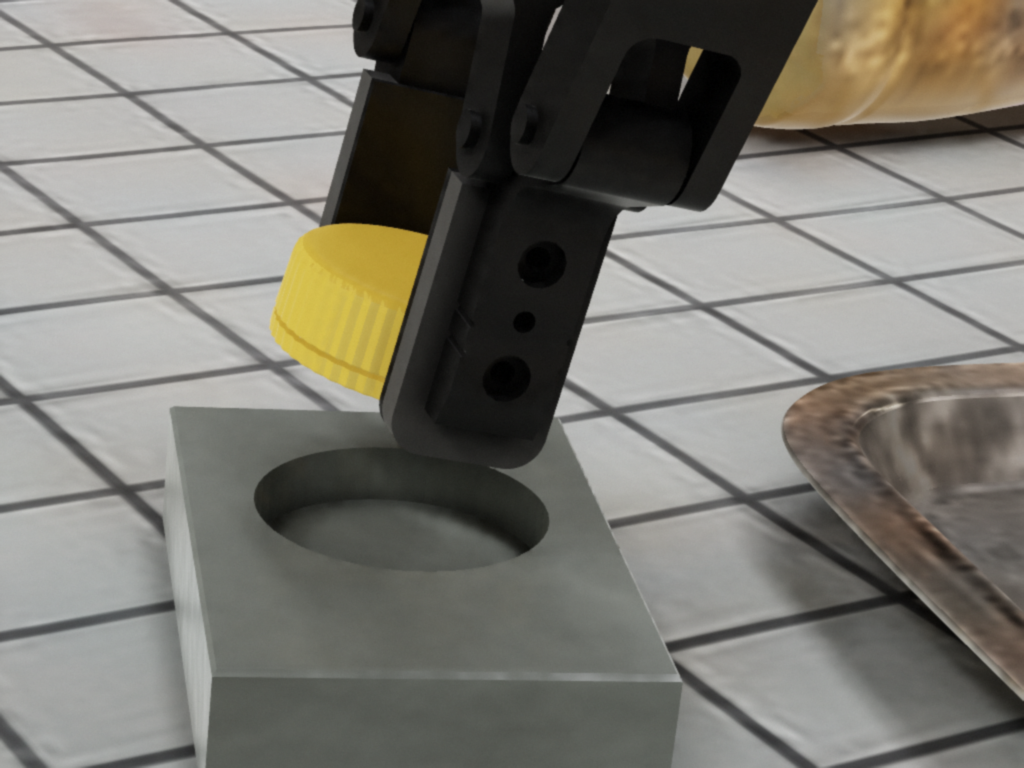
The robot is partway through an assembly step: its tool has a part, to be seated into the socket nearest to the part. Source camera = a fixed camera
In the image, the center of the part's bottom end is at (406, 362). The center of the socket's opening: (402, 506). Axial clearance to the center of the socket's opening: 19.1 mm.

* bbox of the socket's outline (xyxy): [253, 447, 548, 571]
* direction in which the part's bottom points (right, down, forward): [-0.28, 0.91, 0.30]
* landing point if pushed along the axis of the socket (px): (394, 486)
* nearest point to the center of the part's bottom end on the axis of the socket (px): (414, 380)
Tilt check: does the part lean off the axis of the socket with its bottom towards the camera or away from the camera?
towards
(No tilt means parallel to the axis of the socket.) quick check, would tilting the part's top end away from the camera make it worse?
yes
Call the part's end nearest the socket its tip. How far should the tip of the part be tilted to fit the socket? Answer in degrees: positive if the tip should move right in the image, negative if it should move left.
+10°
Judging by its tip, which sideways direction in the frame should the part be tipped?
Right
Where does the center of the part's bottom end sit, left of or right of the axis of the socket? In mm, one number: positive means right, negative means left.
-1.4
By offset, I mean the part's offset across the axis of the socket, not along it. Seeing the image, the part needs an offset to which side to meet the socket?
The right
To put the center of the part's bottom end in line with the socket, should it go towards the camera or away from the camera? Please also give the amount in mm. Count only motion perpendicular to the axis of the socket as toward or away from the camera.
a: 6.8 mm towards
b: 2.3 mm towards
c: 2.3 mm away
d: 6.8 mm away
a
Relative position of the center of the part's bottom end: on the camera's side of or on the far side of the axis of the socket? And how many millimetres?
far side, 6.8 mm
